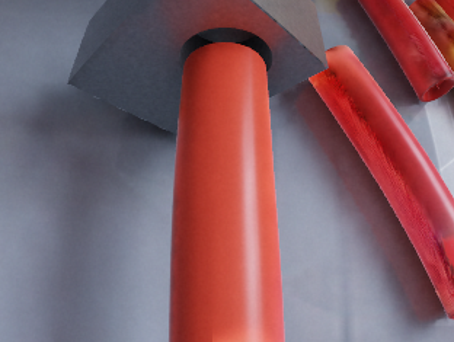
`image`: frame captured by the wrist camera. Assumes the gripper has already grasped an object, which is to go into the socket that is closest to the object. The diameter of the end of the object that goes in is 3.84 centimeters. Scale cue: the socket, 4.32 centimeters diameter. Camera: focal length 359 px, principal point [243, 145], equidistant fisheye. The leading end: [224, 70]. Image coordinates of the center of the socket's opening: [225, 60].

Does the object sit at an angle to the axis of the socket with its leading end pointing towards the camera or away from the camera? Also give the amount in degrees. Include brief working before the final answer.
If it were straight, the object would be seen about 50° from end-on
It's seen about 49° from end-on
Its tail end leans 50 - 49 = 1° towards the camera, so its leading end points away from the camera
So: away, 1 deg
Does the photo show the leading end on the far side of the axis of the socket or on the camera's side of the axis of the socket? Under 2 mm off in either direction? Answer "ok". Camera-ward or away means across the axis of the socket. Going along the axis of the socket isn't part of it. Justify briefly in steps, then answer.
Leading end at [224, 70], socket at [225, 60]
Gap along the axis ≈ 3.3 mm
Pushed straight in, it lands at [225, 64]
Its miss has a component of 4.0 px away from the camera
Scale that way ≈ 1.41 px/mm
Offset = 4.0 / 1.41 = 2.8 mm
So: far side
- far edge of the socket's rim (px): [224, 89]
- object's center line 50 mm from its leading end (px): [222, 168]
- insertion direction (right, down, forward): [-0.01, -0.88, 0.47]
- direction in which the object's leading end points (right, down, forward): [-0.01, -0.87, 0.49]
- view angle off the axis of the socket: 48 deg
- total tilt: 1 deg
